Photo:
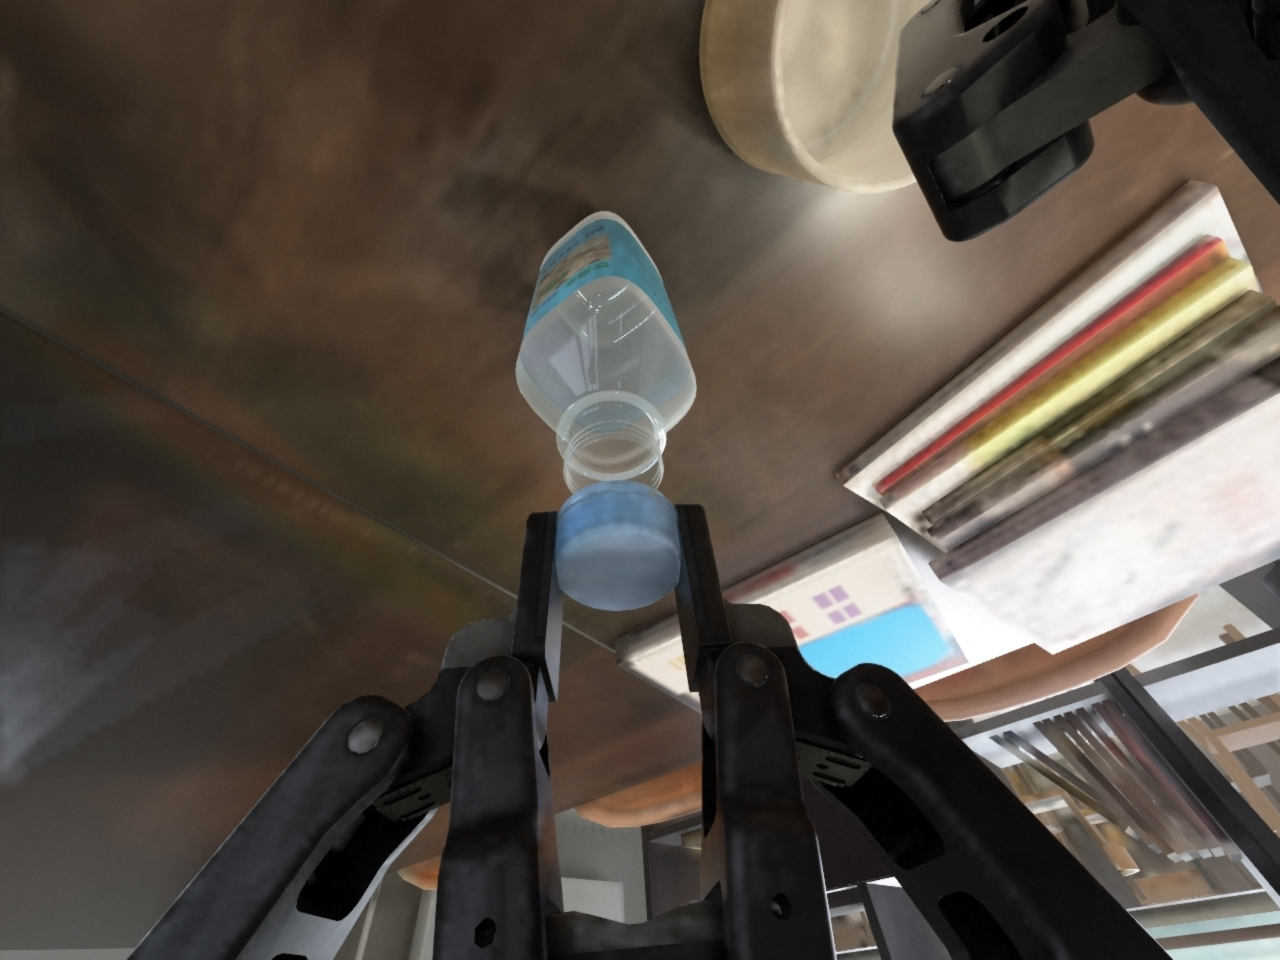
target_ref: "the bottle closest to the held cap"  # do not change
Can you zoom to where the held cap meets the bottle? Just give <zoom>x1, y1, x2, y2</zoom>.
<zoom>500, 410, 720, 630</zoom>
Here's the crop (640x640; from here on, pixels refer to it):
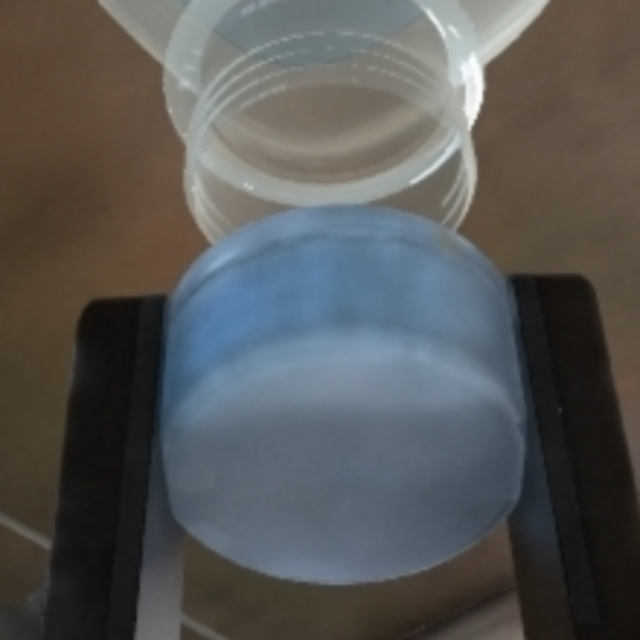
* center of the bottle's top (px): (332, 191)
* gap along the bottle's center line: 13 mm
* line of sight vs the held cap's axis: 44.6°

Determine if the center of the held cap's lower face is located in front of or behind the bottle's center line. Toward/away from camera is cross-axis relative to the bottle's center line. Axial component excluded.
behind

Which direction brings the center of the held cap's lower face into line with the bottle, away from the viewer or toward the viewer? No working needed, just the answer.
toward
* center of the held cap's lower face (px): (342, 336)
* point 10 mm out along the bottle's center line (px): (336, 266)
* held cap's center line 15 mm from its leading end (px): (345, 470)
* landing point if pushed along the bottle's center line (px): (336, 238)

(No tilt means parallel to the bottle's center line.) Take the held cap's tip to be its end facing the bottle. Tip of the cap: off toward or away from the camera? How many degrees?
Away, 2.6°

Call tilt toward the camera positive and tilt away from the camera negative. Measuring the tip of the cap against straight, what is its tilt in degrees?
-2.6°
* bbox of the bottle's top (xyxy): [186, 73, 477, 293]
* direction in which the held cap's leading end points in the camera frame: [-0.06, -0.63, 0.78]
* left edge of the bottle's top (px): (184, 199)
